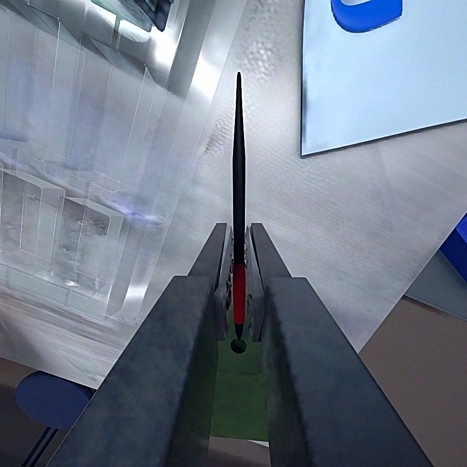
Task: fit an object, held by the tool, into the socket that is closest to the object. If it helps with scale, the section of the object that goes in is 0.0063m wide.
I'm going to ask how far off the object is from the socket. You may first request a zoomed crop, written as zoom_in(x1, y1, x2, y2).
zoom_in(190, 290, 290, 390)
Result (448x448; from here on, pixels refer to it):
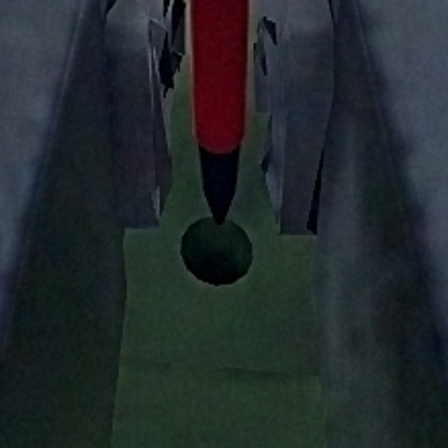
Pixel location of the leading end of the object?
(219, 220)
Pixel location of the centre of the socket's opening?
(216, 249)
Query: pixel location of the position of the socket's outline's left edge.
(180, 243)
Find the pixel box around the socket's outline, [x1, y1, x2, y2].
[180, 216, 252, 285]
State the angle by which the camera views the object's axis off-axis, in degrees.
41 degrees
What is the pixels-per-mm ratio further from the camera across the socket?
8.3
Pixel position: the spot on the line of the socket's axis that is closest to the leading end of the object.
(217, 238)
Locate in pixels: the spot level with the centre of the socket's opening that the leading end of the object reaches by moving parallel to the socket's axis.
(218, 231)
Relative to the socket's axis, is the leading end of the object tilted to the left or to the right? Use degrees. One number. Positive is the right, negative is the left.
4
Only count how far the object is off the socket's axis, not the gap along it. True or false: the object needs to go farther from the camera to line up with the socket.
False
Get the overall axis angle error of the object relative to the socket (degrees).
4 degrees
